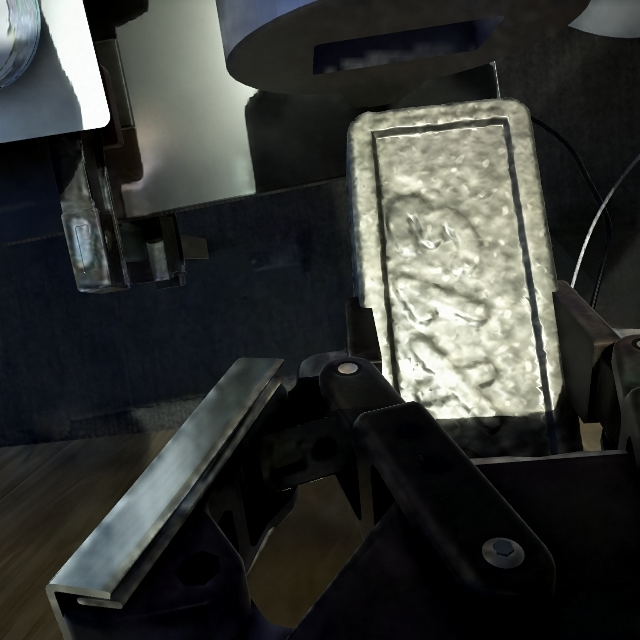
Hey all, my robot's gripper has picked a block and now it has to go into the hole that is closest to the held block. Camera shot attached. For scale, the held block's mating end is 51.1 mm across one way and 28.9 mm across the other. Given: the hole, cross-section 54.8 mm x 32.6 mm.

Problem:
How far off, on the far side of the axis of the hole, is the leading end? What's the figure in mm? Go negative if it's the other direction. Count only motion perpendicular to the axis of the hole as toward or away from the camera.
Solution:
-8
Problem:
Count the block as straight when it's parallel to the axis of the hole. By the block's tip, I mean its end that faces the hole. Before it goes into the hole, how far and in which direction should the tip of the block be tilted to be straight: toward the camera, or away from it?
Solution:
20° toward the camera
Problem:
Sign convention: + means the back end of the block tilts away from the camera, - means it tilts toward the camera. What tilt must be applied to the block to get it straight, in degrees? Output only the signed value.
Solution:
+20
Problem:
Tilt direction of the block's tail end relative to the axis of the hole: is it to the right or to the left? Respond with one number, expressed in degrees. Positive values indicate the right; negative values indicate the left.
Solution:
0
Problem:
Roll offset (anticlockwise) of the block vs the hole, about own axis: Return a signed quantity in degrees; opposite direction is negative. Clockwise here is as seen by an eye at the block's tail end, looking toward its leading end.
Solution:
1
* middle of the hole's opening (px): [401, 47]
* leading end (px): [429, 126]
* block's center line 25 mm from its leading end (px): [439, 205]
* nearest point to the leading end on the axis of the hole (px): [411, 133]
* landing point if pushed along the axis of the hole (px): [419, 36]
